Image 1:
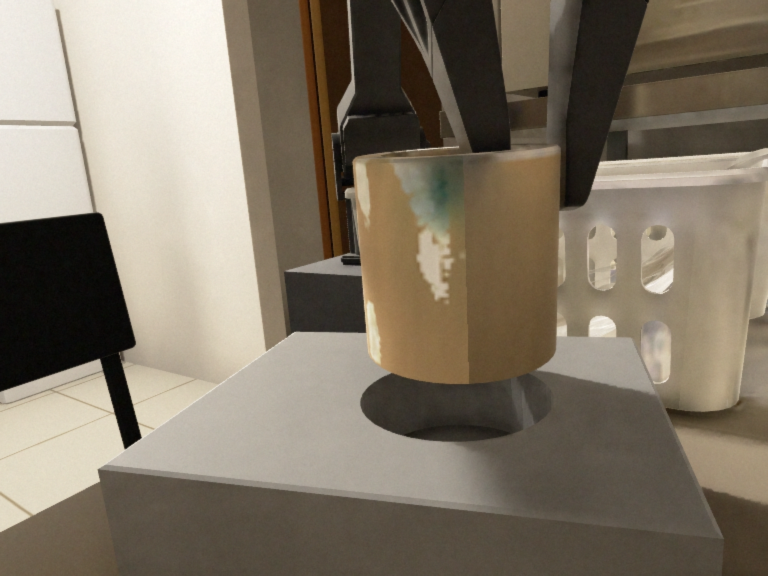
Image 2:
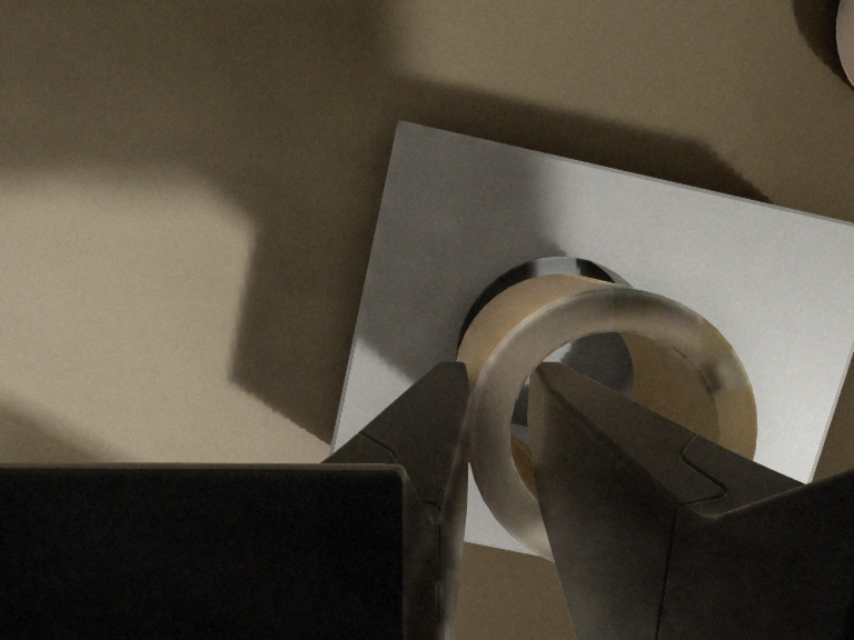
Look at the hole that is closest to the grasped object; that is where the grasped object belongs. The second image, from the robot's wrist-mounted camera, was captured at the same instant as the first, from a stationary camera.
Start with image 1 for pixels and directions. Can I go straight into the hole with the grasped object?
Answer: Not yet. Tilt the grasped object's back end 4° further from the camera, pivoting on its leading end. Shift the grasped object 2 mm to the left and 2 mm nearer to the camera. Then guide it straight in.
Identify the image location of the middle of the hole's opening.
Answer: (454, 394)
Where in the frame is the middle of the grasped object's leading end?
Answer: (459, 342)
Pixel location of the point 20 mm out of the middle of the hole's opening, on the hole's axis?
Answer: (450, 306)
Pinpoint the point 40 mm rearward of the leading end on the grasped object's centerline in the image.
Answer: (453, 152)
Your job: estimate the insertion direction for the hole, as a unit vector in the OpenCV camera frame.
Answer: [0.07, 0.97, 0.22]
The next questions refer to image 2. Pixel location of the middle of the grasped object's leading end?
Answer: (559, 379)
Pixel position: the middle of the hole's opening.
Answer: (557, 357)
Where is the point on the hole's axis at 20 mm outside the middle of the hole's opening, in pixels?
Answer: (578, 382)
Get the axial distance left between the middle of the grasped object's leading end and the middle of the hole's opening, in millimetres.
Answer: 11 mm
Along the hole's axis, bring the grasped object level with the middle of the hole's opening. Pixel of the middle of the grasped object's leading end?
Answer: (548, 364)
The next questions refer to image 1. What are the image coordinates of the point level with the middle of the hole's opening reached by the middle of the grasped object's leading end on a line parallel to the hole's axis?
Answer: (462, 391)
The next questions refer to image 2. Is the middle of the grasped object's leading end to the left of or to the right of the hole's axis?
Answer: Left
